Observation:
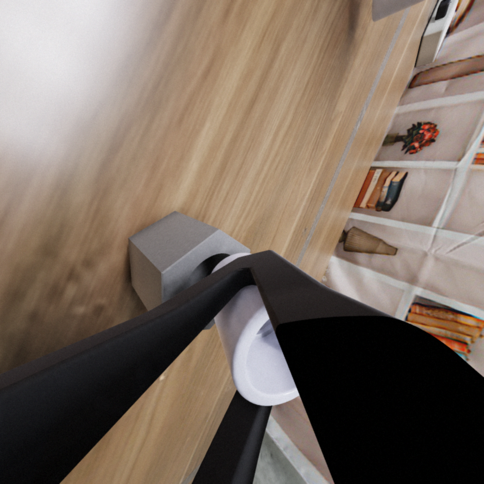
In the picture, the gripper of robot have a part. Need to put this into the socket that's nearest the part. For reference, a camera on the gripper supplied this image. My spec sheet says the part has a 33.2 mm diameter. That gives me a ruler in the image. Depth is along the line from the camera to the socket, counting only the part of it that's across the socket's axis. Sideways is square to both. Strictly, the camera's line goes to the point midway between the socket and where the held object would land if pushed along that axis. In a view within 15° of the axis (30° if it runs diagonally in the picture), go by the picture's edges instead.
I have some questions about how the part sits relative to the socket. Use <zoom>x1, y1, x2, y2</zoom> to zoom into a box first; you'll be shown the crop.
<zoom>110, 150, 320, 360</zoom>
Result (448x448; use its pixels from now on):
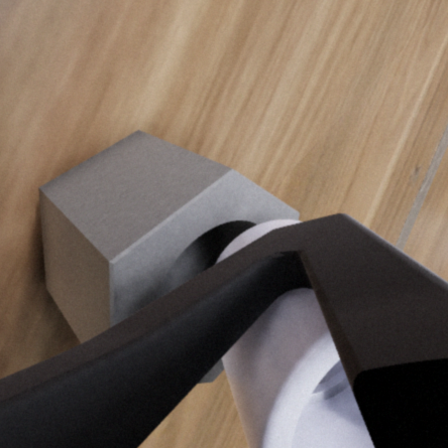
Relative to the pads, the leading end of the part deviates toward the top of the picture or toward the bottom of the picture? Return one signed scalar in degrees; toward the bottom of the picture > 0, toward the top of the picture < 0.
0
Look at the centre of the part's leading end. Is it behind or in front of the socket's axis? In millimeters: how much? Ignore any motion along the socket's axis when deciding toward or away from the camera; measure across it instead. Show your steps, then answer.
Leading end at [277, 286], socket at [222, 288]
Gap along the axis ≈ 10.9 mm
Pushed straight in, it lands at [246, 266]
Its miss has a component of 7.5 px away from the viewer
Scale that way ≈ 2.52 px/mm
Offset = 7.5 / 2.52 = 3.0 mm
So: 3.0 mm behind
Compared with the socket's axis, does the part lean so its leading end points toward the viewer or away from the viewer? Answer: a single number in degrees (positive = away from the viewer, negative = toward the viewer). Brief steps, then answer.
If it were straight, the part would be seen about 58° from end-on
It's seen about 31° from end-on
Its back end leans 58 - 31 = 27° toward the viewer, so its leading end points away from the viewer
So: 27
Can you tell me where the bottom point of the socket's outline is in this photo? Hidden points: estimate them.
[175, 353]
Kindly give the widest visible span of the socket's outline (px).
154
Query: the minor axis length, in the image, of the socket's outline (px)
94
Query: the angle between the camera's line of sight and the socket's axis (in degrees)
51
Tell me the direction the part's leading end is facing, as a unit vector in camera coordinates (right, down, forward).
[-0.34, -0.17, 0.93]
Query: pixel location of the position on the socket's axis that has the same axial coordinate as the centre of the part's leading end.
[252, 311]
